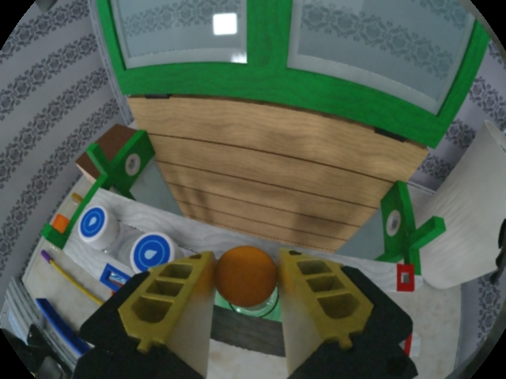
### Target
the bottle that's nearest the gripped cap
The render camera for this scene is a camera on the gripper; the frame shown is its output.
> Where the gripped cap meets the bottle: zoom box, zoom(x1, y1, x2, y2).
zoom(180, 249, 310, 379)
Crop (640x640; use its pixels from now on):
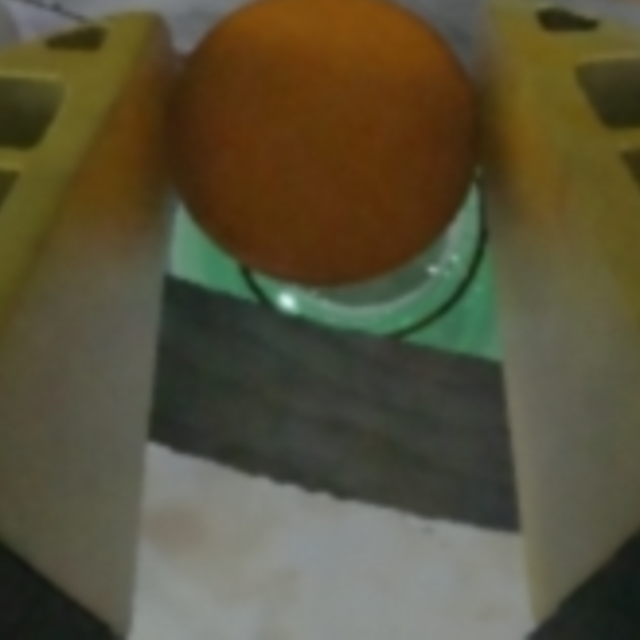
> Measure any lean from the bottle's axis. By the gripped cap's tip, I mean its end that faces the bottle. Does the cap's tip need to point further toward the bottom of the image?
Yes
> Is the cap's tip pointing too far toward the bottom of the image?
No
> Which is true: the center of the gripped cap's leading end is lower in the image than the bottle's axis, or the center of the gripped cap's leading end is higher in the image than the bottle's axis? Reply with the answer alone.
Higher
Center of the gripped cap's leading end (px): (324, 147)
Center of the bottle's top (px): (359, 207)
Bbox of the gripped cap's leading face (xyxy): [178, 11, 469, 288]
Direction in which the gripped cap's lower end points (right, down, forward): [-0.02, 0.55, 0.84]
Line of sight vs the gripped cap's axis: 7°
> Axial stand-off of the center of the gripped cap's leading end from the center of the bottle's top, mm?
Hard to tell from nearly end-on: probably 0 to 12 mm. A look from the side would help.
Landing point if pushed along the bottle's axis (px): (324, 152)
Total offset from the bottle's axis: 7.0 mm
